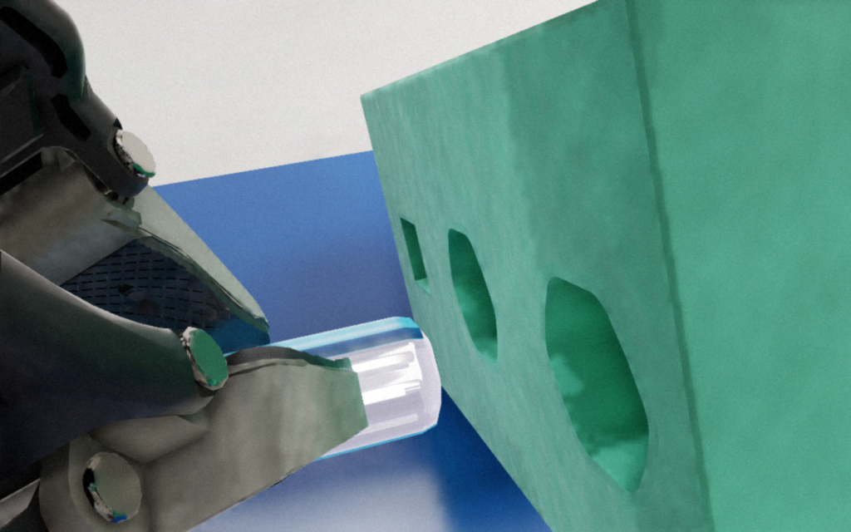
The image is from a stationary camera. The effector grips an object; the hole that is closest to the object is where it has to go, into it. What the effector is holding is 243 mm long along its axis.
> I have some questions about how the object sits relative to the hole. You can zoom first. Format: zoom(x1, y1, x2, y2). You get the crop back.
zoom(160, 42, 650, 532)
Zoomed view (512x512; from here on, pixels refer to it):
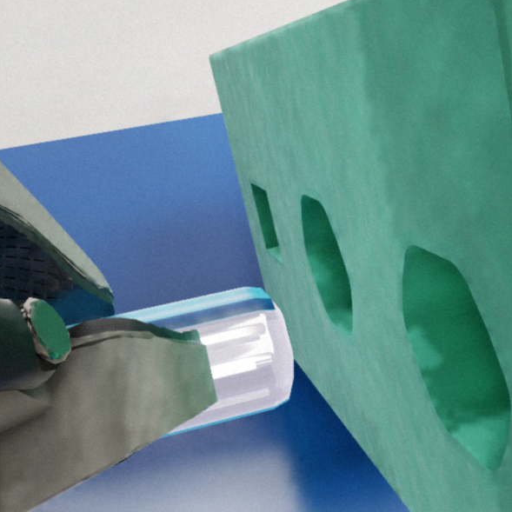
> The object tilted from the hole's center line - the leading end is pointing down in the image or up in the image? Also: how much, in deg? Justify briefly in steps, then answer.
Leading end at (284, 340)
10 mm back along its center line: (232, 353)
If it were straight, that would be at (233, 356)
The difference has a component of 3.6 px up in the image
At about 5.43 px/mm, that's 3.6 / 5.43 = 0.7 mm
Its tail end leans asin(0.7 / 10) = 4° that way, so its leading end points down in the image
Answer: down, 4°
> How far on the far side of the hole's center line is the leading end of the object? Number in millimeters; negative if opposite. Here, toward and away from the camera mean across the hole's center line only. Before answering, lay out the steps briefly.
Leading end at (284, 340), hole at (325, 264)
Gap along the axis ≈ 12.2 mm
Pushed straight in, it lands at (344, 322)
Its miss has a component of 1.1 px toward the camera
Scale that way ≈ 1.2 px/mm
Offset = 1.1 / 1.2 = 0.9 mm
Answer: -0.9
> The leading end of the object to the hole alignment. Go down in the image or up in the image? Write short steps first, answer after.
Leading end at (284, 340), hole at (325, 264)
Gap along the axis ≈ 12.2 mm
Pushed straight in, it lands at (344, 322)
Its miss has a component of 60.6 px down in the image
Scale that way ≈ 5.21 px/mm
Offset = 60.6 / 5.21 = 11.6 mm
Answer: up
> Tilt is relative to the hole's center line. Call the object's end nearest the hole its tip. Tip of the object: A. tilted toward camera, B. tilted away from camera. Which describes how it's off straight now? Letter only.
B
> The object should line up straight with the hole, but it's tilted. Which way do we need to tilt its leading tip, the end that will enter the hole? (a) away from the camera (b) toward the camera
b
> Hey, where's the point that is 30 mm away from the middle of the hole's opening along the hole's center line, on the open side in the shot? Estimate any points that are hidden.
(175, 308)
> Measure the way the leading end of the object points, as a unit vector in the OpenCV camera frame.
[0.96, -0.20, 0.21]
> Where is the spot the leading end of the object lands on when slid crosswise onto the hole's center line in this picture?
(265, 282)
